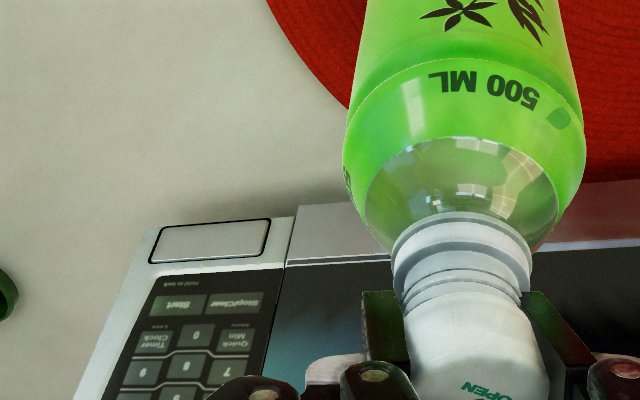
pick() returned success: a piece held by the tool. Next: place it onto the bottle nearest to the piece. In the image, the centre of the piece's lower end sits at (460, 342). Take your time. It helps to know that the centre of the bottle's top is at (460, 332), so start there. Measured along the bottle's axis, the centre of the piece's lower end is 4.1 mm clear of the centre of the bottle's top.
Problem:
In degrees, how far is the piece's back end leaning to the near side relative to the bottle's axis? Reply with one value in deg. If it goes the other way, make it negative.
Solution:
7
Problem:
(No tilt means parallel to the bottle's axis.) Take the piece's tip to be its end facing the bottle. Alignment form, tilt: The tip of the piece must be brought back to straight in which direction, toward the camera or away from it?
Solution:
The tip must be brought back 7° toward the camera.
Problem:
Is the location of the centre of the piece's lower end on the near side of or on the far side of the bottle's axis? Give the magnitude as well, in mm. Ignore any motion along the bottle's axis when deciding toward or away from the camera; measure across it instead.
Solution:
near side, 2.0 mm
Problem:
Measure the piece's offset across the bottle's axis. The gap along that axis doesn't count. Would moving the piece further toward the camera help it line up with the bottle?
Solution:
No
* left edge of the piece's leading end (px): (389, 347)
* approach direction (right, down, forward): [0.13, -0.67, 0.73]
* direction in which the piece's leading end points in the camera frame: [0.00, -0.57, 0.82]
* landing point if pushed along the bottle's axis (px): (460, 326)
